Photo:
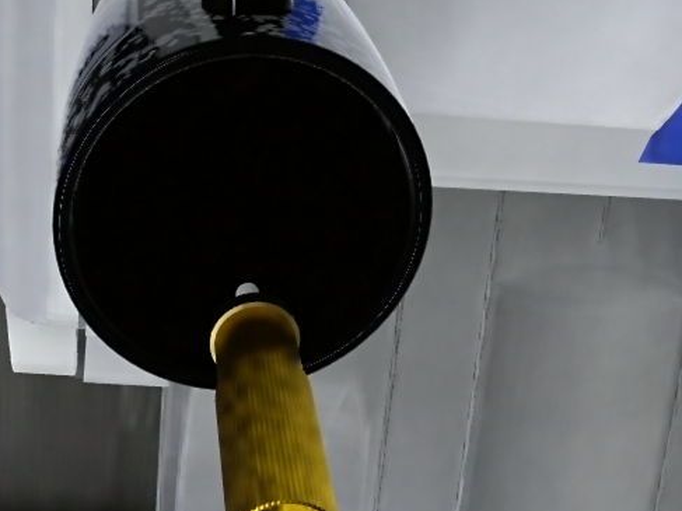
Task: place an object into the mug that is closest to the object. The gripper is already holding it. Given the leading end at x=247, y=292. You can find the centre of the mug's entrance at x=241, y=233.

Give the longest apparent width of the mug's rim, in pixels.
355 px

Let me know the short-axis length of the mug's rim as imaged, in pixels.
319 px

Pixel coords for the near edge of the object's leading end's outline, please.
x=245, y=282

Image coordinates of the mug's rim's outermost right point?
x=417, y=198

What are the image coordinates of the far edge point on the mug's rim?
x=264, y=379

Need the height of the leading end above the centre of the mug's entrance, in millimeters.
2 mm

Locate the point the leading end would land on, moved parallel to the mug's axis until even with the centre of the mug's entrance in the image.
x=246, y=288

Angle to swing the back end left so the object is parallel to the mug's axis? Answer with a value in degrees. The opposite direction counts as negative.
0

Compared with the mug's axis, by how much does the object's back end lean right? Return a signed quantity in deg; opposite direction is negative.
0

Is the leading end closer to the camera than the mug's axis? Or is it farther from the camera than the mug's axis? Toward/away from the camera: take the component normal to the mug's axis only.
farther

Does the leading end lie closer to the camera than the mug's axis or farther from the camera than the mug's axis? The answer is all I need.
farther

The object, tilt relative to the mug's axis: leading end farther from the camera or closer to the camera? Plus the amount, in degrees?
farther, 1°

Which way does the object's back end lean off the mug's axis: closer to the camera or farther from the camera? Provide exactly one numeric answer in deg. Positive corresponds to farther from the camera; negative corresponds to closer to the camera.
-1
